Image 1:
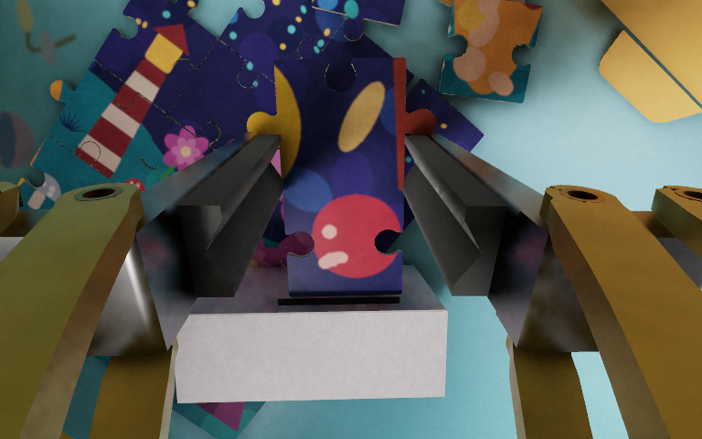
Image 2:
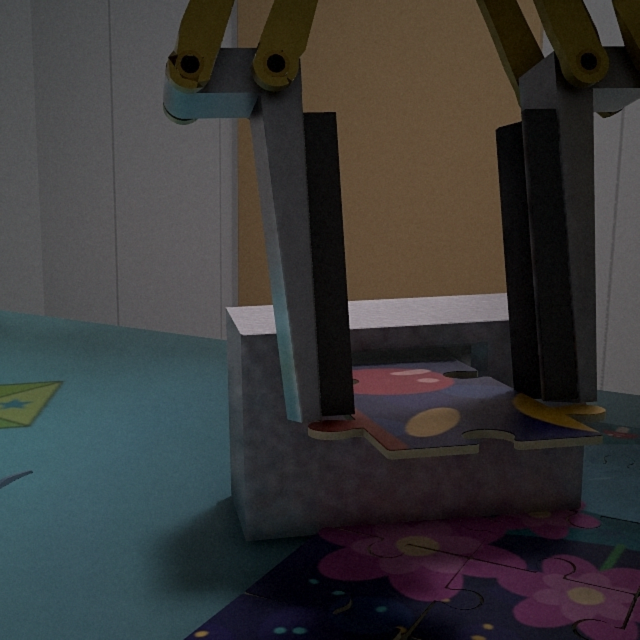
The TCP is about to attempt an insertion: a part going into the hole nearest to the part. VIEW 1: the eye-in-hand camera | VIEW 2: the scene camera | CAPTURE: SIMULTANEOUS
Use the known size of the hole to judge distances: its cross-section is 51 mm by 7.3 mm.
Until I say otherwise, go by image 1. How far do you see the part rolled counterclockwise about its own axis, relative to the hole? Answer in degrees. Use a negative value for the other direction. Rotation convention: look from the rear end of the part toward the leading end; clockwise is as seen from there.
-1
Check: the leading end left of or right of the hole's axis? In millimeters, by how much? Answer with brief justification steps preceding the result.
Leading end at [345, 294], hole at [338, 301]
Gap along the axis ≈ 2.5 mm
Pushed straight in, it lands at [345, 300]
Its miss has a component of 7.0 px right
Scale that way ≈ 2.46 px/mm
Offset = 7.0 / 2.46 = 2.8 mm
Answer: 2.8 mm right
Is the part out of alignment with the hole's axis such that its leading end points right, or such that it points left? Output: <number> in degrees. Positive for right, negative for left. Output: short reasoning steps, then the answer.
Leading end at [345, 294]
50 mm back along its center line: [342, 171]
If it were straight, that would be at [344, 170]
The difference has a component of 1.7 px left
At about 2.64 px/mm, that's 1.7 / 2.64 = 0.6 mm
Its rear end leans asin(0.6 / 50) = 1° that way, so its leading end points right
Answer: 1
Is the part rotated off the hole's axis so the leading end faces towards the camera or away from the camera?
Away
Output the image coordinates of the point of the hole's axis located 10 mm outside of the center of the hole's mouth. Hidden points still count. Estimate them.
[338, 277]
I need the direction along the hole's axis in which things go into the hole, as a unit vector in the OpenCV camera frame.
[0.01, 0.99, 0.14]
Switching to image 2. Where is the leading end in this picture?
[378, 366]
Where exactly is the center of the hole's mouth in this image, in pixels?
[386, 362]
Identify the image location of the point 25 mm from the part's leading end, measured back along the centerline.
[404, 383]
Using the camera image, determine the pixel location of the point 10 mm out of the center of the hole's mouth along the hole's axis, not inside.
[395, 372]
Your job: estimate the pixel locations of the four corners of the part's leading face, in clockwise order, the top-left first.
[299, 367], [454, 359], [454, 365], [299, 374]
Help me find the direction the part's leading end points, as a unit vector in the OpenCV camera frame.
[-0.21, -0.14, 0.97]
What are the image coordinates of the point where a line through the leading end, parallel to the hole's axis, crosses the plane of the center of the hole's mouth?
[376, 364]
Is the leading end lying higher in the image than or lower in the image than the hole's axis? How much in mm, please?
0.2 mm lower
